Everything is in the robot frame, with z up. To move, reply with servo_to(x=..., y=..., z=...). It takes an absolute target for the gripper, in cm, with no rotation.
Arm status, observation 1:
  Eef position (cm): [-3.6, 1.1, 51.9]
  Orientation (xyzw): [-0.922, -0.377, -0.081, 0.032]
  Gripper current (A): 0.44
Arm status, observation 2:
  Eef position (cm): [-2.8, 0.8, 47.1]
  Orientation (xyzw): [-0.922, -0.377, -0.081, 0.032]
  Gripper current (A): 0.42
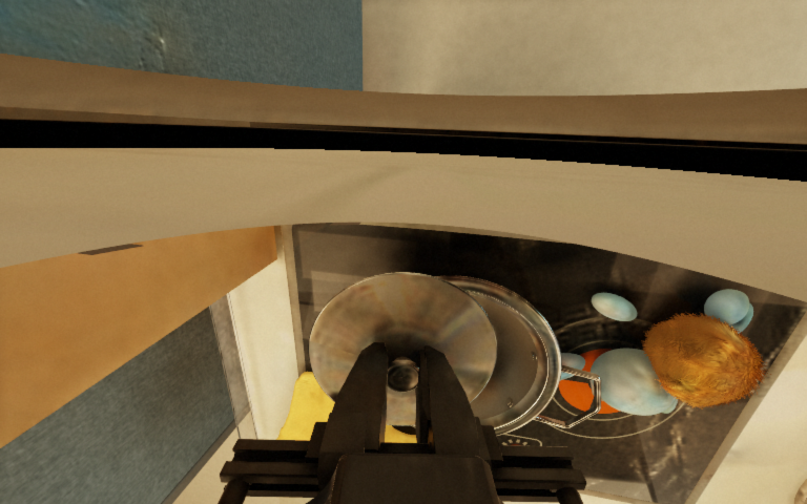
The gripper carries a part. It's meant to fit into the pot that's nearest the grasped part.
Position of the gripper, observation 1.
[-3.6, 1.1, 51.9]

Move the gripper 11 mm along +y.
servo_to(x=-2.8, y=1.9, z=47.1)

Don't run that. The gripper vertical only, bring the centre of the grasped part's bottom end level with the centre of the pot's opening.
servo_to(x=-2.8, y=0.8, z=45.3)
